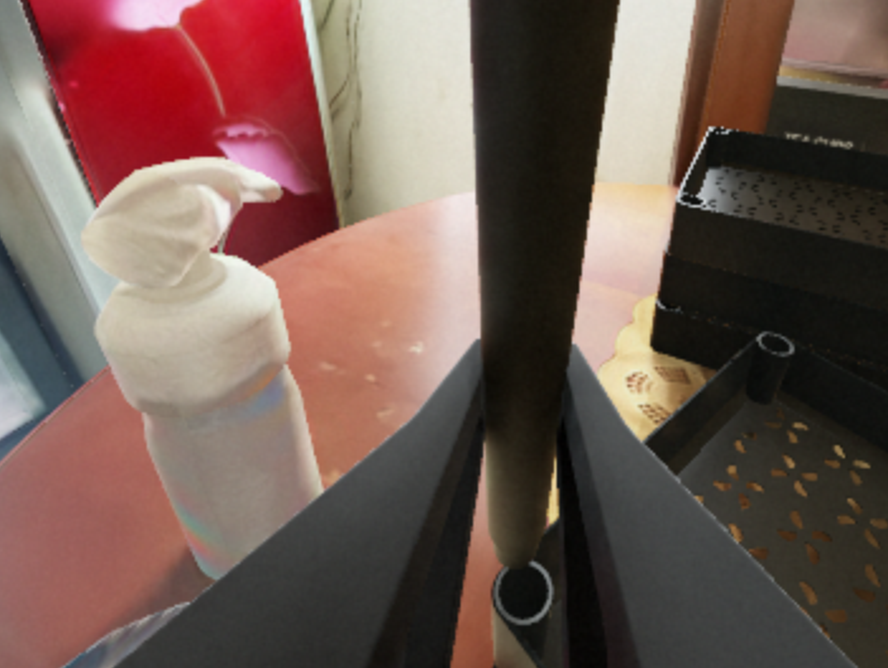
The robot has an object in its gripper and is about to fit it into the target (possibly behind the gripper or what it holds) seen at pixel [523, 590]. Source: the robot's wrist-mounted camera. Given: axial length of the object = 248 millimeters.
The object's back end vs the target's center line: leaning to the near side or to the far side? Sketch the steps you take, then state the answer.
If it were straight, the object would be seen about 31° from end-on
It's seen about 19° from end-on
Its back end leans 31 - 19 = 12° to the near side, so its bottom points to the far side
So: near side
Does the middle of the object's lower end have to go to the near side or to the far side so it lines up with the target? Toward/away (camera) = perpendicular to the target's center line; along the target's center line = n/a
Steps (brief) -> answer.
Bottom at (515, 544), target at (523, 590)
Gap along the axis ≈ 6.3 mm
Pushed straight in, it lands at (515, 556)
Its miss has a component of 33.4 px to the far side
Scale that way ≈ 3.57 px/mm
Offset = 33.4 / 3.57 = 9.4 mm
So: near side
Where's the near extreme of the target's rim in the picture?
(521, 618)
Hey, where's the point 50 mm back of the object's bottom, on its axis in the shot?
(519, 465)
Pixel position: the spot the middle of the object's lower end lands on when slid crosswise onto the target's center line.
(524, 578)
